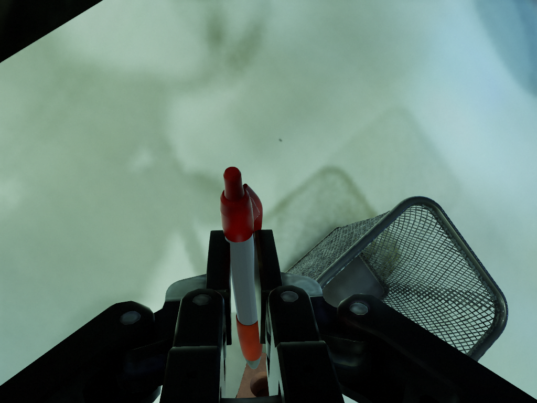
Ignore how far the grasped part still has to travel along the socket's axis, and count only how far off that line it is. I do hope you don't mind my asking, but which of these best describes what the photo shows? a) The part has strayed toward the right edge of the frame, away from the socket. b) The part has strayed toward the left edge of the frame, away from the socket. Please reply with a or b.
b
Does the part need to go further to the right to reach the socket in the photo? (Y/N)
Y
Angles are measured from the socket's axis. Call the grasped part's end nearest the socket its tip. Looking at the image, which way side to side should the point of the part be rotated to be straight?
Right
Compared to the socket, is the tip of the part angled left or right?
Left.
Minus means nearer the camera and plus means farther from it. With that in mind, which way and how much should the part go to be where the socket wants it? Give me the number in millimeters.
-3 mm
